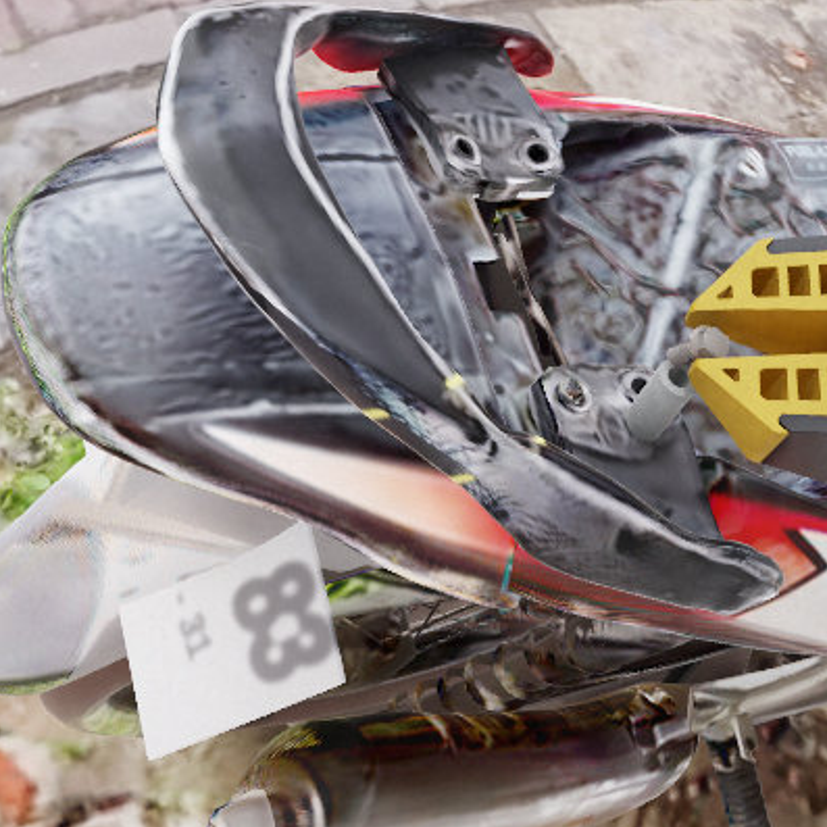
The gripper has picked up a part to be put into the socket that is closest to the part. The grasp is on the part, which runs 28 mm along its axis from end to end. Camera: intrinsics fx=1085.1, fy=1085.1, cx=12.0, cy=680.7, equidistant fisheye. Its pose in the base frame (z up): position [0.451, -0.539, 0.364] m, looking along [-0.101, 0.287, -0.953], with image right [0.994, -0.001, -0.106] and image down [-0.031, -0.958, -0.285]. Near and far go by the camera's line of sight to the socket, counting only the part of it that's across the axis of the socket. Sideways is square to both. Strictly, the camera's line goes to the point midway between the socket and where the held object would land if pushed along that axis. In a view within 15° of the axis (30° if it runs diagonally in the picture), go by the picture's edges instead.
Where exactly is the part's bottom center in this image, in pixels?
(673,357)

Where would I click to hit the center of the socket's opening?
(678,377)

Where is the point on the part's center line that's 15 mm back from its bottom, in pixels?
(697,348)

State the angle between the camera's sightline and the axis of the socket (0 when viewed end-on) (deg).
43

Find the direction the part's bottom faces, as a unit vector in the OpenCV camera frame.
[0.02, -0.08, 1.00]

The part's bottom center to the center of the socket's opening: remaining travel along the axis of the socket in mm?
2 mm

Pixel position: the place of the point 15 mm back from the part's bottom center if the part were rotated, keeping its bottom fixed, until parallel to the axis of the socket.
(690,333)

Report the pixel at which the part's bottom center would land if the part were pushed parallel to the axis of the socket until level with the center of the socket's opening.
(671,360)

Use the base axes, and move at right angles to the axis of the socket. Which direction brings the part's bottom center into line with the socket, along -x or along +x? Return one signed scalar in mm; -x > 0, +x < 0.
-1

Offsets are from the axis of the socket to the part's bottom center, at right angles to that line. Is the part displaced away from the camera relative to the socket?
Yes

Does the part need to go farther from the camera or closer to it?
Closer to the camera, by 4 mm.

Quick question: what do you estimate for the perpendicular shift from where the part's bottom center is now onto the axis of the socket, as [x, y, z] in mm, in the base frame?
[0.7, -7.0, 0.0]

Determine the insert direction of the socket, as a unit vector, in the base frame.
[0.00, 0.00, -1.00]

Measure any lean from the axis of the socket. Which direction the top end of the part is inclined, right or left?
It is inclined to the right.

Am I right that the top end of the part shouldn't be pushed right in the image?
Yes

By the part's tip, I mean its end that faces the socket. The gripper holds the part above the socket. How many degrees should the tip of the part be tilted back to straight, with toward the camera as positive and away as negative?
+12°

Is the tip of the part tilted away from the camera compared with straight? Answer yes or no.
yes
